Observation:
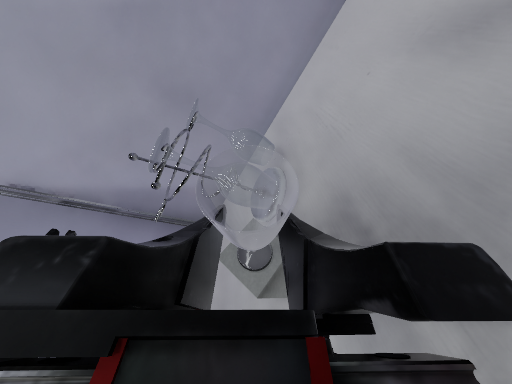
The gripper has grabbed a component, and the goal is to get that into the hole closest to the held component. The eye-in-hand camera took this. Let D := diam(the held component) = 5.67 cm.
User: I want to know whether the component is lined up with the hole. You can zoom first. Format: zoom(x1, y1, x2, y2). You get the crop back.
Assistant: zoom(190, 170, 320, 300)
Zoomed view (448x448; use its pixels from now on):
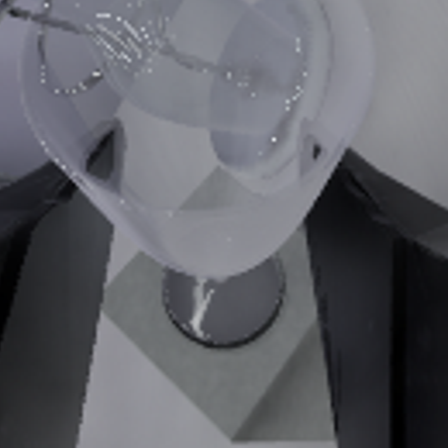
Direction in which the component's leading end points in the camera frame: [0.01, 0.50, 0.87]

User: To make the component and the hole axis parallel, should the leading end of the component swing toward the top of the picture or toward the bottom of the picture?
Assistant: Down

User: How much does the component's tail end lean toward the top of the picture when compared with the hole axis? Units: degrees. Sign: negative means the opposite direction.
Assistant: -4
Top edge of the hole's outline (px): (223, 221)
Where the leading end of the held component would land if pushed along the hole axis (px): (221, 279)
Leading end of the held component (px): (221, 277)

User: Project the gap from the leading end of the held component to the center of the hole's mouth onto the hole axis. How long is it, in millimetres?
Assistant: Unclear from nearly end-on: probably 0 to 12 mm. A look from the side would help.
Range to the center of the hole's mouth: 28.4 cm
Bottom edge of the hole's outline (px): (222, 349)

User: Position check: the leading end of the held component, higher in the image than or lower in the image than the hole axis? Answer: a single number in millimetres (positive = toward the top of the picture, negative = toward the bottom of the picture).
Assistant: 1.1
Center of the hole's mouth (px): (223, 281)
